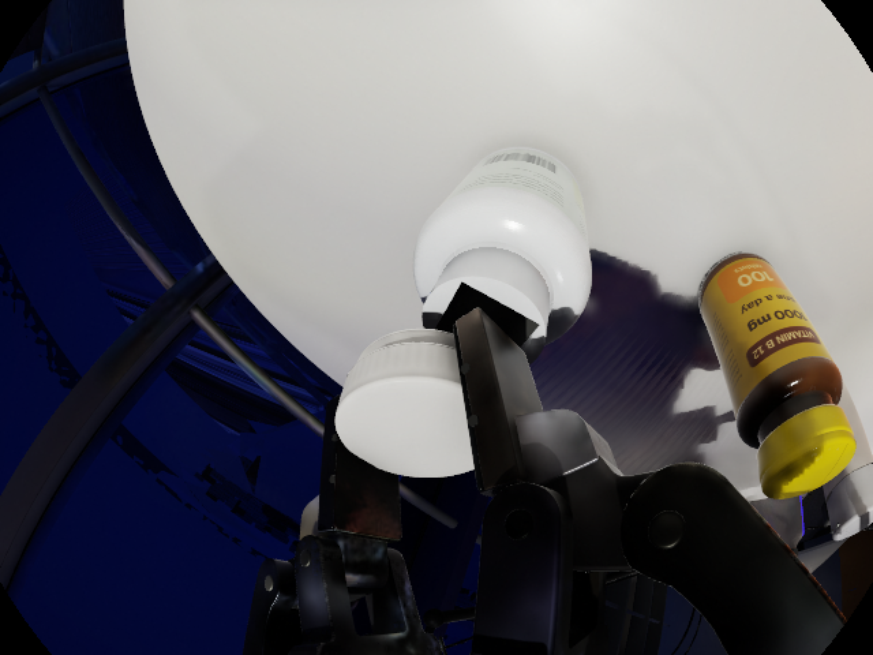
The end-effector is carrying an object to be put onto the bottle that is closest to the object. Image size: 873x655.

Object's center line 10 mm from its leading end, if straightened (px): [410, 414]

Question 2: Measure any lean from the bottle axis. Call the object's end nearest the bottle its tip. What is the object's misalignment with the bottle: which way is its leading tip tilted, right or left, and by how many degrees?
Left, 15 degrees

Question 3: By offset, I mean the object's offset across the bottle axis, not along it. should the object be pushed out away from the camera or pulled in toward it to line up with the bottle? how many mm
pulled in toward the camera, 14 mm

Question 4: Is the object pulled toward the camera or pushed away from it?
pushed

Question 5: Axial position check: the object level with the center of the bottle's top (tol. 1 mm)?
No

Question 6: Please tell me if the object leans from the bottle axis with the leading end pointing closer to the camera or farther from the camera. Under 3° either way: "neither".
Farther

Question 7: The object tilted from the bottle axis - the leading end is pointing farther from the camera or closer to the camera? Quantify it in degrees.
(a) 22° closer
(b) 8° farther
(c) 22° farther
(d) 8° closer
b
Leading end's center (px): [424, 384]
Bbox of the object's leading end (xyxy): [355, 328, 495, 425]
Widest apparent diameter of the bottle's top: 126 px
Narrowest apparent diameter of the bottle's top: 93 px
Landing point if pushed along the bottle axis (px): [438, 353]
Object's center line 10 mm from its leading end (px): [422, 414]
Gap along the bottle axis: 12 mm
